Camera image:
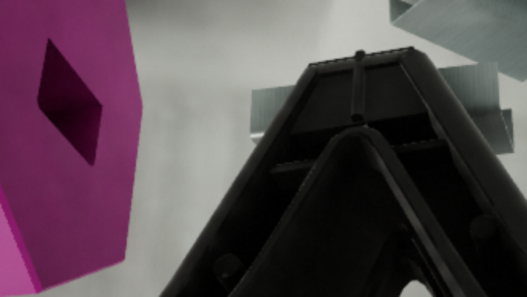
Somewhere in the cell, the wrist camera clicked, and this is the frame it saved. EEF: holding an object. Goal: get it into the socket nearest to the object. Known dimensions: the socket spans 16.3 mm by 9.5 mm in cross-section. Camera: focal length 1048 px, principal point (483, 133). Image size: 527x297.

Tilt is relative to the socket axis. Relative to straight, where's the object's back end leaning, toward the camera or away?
It's leaning toward the camera.
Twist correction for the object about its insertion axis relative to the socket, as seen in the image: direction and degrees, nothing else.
clockwise 5°
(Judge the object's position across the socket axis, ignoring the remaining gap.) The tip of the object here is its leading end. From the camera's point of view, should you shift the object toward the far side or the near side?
The far side
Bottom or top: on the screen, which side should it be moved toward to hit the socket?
top
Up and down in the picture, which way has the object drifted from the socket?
Down
